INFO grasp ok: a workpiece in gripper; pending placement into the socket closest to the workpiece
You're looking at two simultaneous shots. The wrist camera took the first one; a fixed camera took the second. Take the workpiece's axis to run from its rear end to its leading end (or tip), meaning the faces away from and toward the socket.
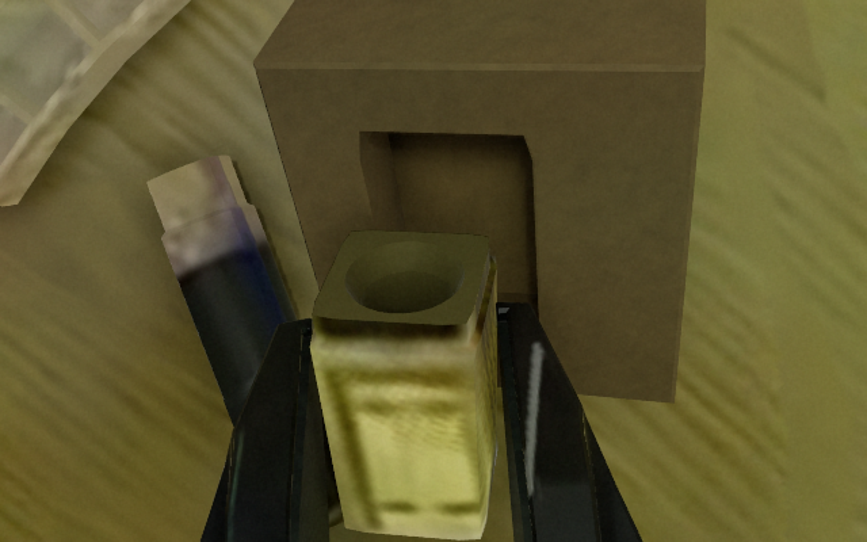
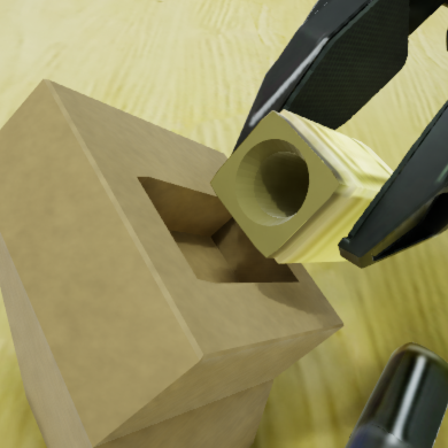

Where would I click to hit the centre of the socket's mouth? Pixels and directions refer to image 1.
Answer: [456, 250]

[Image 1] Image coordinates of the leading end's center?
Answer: [429, 339]

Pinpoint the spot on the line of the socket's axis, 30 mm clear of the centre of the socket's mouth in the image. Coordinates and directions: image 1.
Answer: [409, 409]

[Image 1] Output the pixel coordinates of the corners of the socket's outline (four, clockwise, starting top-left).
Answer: [353, 130], [530, 135], [543, 352], [399, 340]

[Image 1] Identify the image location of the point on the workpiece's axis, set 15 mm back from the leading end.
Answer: [411, 410]

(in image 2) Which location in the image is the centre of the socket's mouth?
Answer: [227, 234]

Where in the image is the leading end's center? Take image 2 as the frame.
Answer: [288, 226]

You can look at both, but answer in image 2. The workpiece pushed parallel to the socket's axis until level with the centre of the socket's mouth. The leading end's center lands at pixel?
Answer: [259, 251]

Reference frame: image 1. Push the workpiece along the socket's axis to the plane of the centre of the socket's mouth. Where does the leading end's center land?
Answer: [441, 298]

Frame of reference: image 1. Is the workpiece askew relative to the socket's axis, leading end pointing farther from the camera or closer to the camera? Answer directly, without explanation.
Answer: Farther

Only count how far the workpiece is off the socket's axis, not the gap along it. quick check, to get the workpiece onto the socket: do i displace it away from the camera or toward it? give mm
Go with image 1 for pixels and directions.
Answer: toward the camera, 11 mm

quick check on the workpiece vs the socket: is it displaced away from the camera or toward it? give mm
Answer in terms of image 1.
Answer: away from the camera, 11 mm

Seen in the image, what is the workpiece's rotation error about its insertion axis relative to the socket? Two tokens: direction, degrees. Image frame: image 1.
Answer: clockwise 2

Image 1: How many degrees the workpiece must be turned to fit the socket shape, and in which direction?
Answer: 2° counterclockwise

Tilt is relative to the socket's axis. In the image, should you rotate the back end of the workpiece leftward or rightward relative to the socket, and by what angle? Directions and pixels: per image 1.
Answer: Leftward, 2°

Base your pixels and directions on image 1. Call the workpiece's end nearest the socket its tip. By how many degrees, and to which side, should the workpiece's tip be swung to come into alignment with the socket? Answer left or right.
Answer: 2 degrees, right

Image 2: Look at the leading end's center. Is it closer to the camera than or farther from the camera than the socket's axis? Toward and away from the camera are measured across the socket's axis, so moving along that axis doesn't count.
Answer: Farther

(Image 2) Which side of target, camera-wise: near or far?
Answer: Far.
